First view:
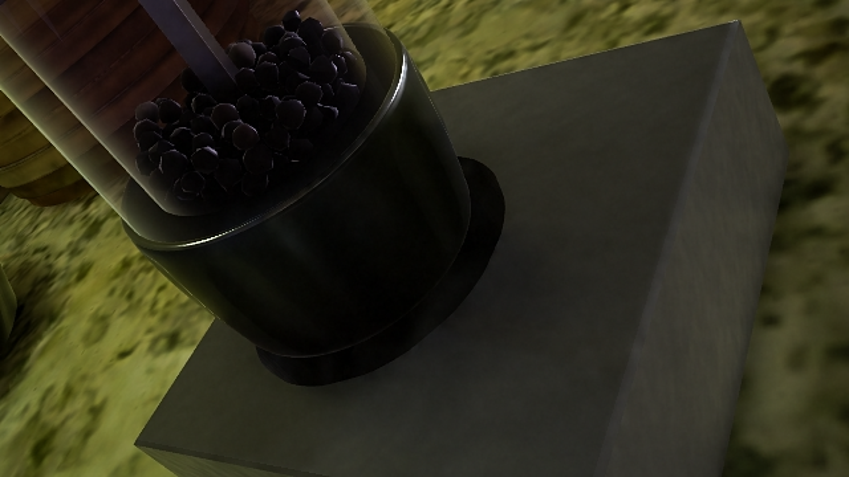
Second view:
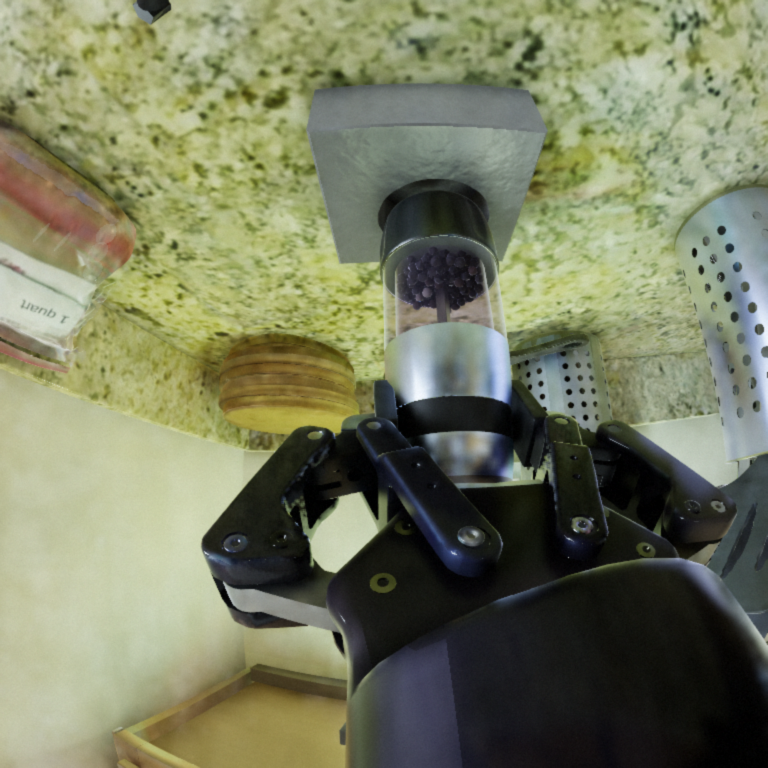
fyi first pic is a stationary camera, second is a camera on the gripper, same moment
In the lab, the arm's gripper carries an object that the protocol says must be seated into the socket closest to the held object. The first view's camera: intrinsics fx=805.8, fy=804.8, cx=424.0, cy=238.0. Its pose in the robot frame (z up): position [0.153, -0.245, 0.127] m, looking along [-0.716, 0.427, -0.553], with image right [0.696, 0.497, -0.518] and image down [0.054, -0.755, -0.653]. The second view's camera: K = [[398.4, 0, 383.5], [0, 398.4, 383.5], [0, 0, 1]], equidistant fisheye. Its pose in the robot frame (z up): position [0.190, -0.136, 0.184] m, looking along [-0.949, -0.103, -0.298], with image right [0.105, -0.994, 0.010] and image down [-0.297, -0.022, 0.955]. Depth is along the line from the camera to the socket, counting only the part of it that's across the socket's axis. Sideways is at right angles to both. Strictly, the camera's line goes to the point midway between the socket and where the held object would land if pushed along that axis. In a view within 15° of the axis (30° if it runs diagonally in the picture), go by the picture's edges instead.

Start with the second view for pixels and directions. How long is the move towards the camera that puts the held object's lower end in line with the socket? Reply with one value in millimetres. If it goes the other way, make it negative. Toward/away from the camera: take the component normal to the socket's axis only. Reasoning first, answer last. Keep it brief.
The second view: leading end at (435,225), socket at (433,218)
The first view: leading end at (354,253), socket at (372,260)
Let g be the gap along the axis, d the offset away from the second view's camera, and s the offset to the right in the second view
s ≈ 0.2 mm
In the second view it looks 4.1 mm out along the axis: 0.76 g + 0.65 d = 4.1
In the first view it looks -1.9 mm across the axis (right is positive): -0.67 d - 0.74 s = -1.9
Solving: g = 3.2 mm, d = 2.6 mm
Answer: 2.6
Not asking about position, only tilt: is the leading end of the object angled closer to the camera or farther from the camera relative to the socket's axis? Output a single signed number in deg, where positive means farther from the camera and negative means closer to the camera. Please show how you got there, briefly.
Leading end at (435,225)
50 mm back along its center line: (442,298)
If it were straight, that would be at (442,303)
The difference has a component of 4.7 px closer to the camera
At about 0.99 px/mm, that's 4.7 / 0.99 = 4.7 mm
Its rear end leans asin(4.7 / 50) = 5° that way, so its leading end points farther from the camera
Answer: 5
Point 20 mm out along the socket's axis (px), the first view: (316,194)
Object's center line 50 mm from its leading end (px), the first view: (209,62)
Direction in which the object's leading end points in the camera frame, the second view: [0.00, -0.92, 0.39]
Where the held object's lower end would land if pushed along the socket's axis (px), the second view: (434,221)
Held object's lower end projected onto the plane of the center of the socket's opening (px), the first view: (362,262)
